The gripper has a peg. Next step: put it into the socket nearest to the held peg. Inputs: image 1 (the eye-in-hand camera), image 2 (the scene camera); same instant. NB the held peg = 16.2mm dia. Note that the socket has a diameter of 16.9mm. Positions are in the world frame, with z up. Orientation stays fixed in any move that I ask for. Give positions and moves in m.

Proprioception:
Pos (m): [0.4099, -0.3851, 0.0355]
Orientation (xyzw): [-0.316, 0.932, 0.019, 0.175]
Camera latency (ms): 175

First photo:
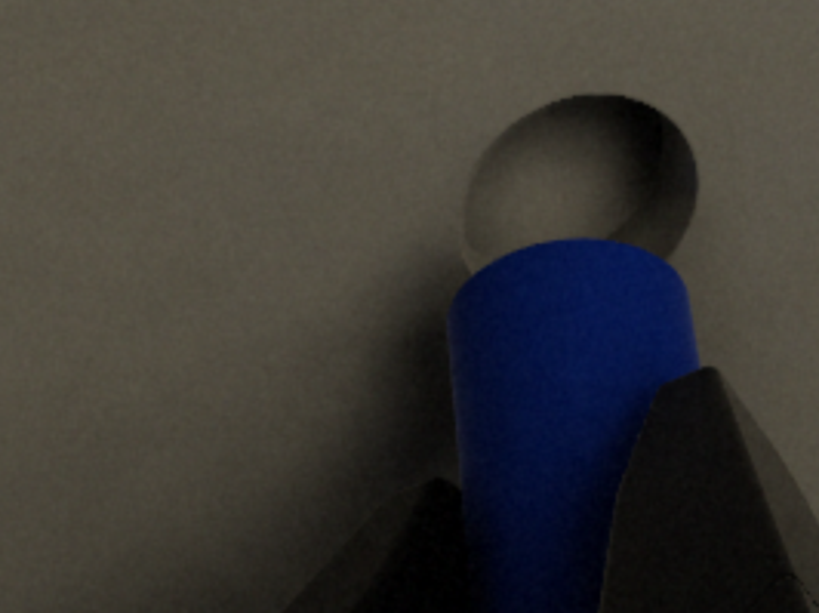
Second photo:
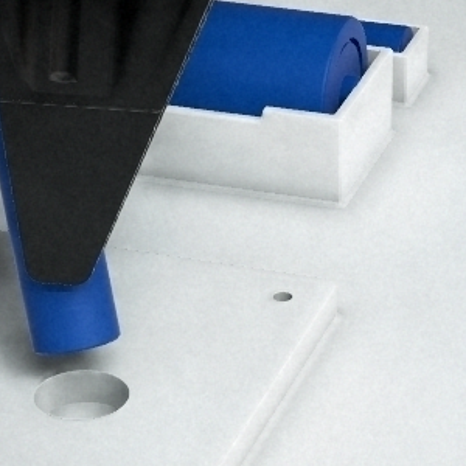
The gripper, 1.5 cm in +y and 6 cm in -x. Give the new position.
[0.3499, -0.3701, 0.0355]

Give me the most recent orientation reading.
[-0.316, 0.932, 0.019, 0.175]
